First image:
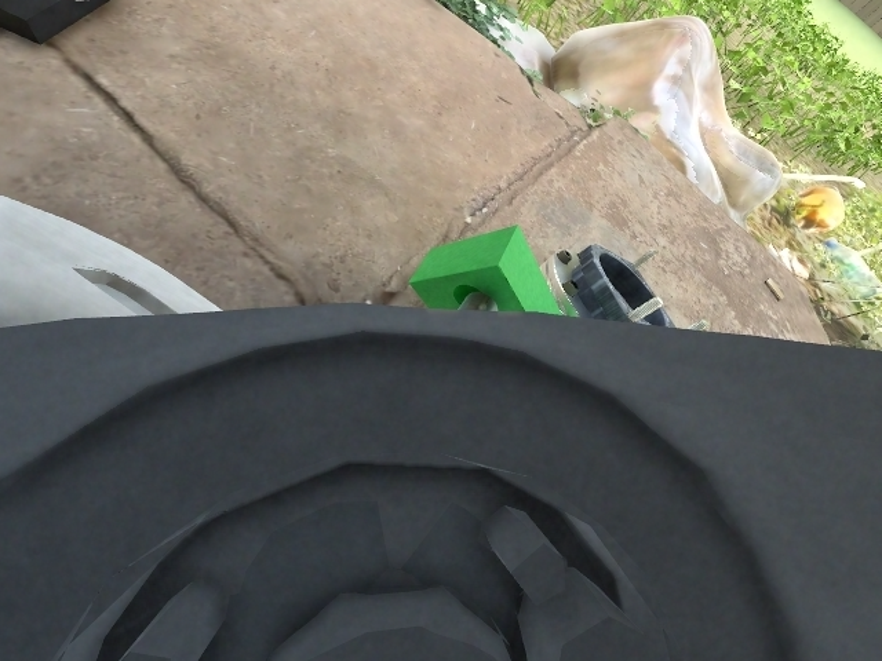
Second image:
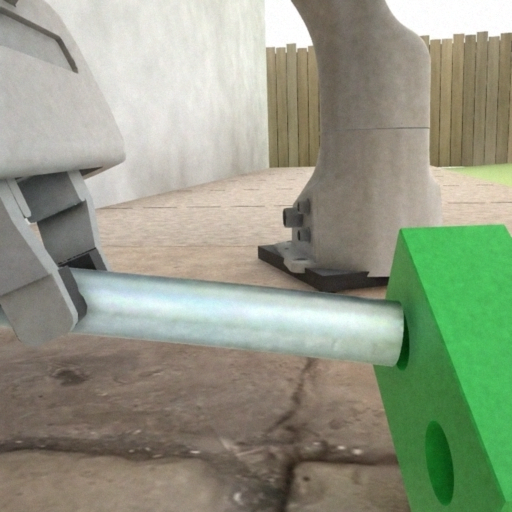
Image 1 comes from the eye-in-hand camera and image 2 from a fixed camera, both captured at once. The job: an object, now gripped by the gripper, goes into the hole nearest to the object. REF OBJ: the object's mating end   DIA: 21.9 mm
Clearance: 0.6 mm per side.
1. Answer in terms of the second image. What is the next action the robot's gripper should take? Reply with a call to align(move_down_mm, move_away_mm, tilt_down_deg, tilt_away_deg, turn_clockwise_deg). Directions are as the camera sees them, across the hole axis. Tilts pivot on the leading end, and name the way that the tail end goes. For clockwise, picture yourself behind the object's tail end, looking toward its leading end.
align(1.1, 8.6, 8, -3, 0)
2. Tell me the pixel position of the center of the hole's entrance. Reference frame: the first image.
[470, 298]
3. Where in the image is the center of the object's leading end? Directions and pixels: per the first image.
[481, 306]
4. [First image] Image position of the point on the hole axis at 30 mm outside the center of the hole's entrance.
[450, 335]
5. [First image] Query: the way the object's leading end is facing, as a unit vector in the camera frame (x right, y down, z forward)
[0.44, -0.65, 0.62]
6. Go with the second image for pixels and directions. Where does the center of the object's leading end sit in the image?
[397, 333]
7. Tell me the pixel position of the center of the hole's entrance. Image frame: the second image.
[399, 336]
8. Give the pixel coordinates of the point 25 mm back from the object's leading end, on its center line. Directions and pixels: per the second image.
[320, 326]
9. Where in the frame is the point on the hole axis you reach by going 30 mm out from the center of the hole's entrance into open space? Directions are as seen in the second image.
[311, 341]
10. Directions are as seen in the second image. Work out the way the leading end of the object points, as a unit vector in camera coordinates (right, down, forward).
[1.00, 0.10, -0.01]
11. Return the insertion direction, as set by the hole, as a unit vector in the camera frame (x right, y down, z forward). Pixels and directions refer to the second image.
[1.00, -0.04, 0.05]
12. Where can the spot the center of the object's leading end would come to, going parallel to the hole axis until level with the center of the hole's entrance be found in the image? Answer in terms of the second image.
[406, 333]
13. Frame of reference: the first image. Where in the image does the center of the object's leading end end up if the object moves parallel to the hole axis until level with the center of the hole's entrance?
[483, 302]
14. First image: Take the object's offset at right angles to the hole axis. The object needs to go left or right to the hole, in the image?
Left
